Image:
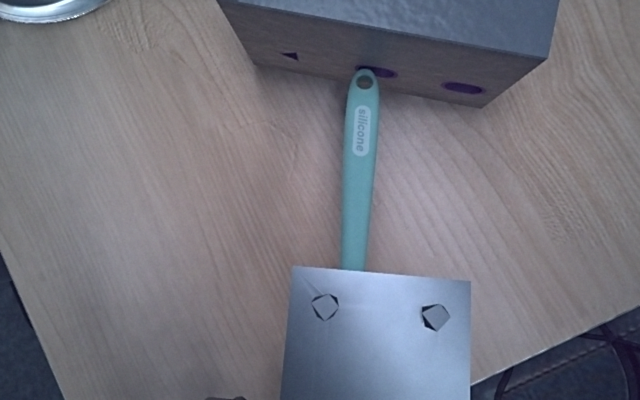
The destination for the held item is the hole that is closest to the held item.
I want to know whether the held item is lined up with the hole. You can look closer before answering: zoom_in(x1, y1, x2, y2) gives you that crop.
zoom_in(300, 30, 450, 180)
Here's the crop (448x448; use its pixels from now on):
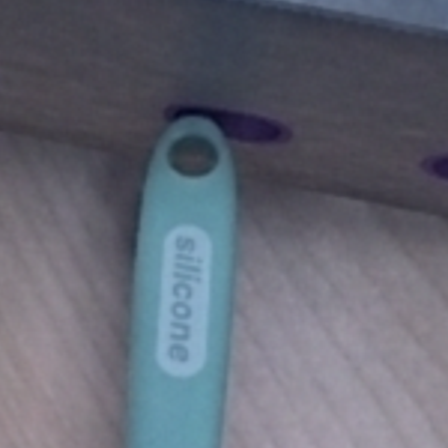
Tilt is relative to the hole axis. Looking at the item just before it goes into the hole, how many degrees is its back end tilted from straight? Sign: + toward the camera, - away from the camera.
+13.8°
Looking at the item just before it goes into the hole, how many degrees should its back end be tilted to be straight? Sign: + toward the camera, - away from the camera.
-13.8°
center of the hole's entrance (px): [227, 124]
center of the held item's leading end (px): [194, 120]
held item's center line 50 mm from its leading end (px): [175, 423]
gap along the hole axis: 0.4 mm
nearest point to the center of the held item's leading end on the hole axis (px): [226, 127]
